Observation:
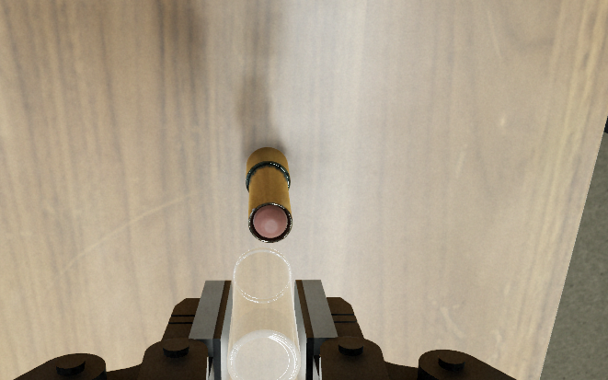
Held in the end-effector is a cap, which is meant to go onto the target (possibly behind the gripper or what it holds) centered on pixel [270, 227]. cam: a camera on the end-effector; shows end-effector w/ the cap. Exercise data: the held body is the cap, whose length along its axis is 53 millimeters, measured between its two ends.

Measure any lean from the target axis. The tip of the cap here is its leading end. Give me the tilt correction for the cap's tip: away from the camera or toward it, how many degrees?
Toward the camera, 5°
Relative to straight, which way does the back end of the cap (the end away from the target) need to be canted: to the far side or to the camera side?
Far side
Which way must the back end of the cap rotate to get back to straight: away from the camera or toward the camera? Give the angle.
Away from the camera, 5°
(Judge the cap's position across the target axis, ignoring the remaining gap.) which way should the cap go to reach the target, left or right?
right
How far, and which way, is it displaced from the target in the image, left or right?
3.2 mm left
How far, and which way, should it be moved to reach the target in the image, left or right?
3.2 mm right
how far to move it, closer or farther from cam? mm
closer, 9.2 mm
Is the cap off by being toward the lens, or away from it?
Away from the lens, 9.2 mm.
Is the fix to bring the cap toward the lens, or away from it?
Toward the lens, 9.2 mm.
